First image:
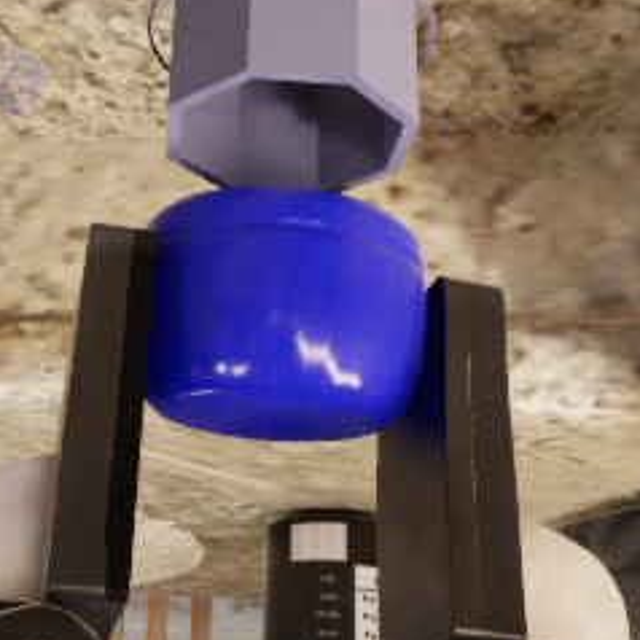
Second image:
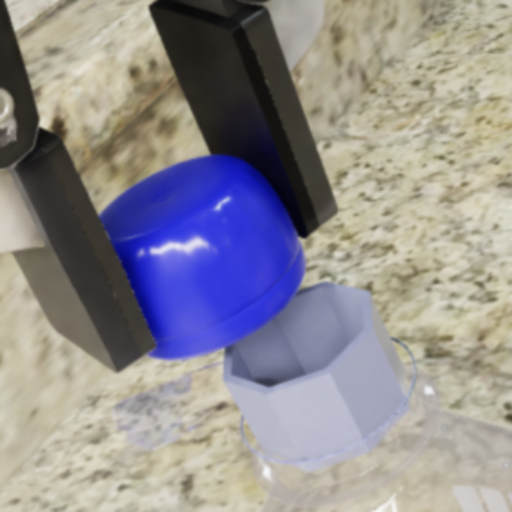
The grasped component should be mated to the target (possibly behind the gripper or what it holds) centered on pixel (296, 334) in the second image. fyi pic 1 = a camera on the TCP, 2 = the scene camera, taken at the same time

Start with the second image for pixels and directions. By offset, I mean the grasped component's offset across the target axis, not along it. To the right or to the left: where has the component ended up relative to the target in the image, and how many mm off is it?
To the left, 8.2 mm
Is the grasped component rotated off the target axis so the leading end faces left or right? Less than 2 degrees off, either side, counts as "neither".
neither
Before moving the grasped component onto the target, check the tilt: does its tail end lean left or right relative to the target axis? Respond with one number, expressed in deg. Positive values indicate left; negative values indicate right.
0.5
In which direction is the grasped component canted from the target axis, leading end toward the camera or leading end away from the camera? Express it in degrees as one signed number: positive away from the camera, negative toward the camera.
-4.5
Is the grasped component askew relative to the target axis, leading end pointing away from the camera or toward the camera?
Toward
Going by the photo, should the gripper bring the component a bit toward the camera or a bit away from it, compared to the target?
A bit toward the camera, 12.4 mm.
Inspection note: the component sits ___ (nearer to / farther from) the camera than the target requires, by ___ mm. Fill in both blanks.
Farther from, 12.4 mm
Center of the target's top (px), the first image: [287, 141]
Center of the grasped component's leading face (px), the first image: [282, 239]
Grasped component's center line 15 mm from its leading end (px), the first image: [273, 368]
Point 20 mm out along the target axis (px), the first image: [283, 325]
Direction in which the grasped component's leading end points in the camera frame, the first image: [0.08, -0.93, 0.36]
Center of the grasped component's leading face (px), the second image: [221, 303]
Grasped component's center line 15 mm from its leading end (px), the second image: [179, 226]
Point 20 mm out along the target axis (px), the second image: [244, 231]
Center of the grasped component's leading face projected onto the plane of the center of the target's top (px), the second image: [231, 322]
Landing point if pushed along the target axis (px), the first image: [282, 207]
